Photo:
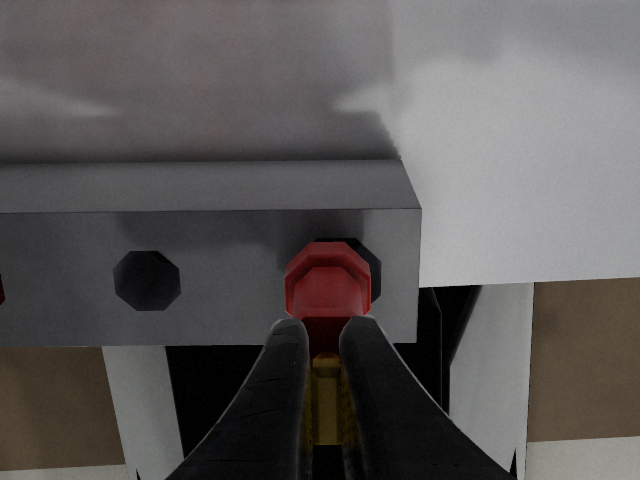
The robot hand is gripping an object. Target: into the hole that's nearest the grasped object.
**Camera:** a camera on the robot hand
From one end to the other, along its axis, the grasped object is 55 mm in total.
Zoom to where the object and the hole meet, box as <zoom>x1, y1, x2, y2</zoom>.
<zoom>160, 180, 460, 480</zoom>
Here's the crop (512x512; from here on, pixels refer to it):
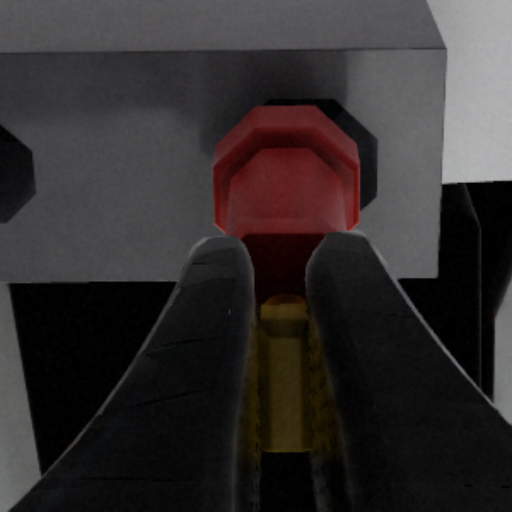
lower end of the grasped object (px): [286, 168]
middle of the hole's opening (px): [301, 169]
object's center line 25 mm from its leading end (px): [286, 251]
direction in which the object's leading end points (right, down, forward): [0.01, -0.33, 0.94]
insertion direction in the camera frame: [0.00, -0.37, 0.93]
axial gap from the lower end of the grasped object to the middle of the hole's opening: 0.6 cm
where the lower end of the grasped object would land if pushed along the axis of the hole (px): [285, 151]
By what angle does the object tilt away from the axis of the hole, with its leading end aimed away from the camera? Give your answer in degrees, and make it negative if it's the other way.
2
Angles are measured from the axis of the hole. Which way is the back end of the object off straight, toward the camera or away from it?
Toward the camera, by 2°.
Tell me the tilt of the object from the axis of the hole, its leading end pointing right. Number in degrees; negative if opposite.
1
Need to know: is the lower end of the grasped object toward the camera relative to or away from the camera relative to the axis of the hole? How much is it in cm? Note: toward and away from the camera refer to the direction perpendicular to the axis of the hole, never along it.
0.3 cm toward
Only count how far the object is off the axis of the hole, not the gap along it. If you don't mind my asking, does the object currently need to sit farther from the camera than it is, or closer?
farther
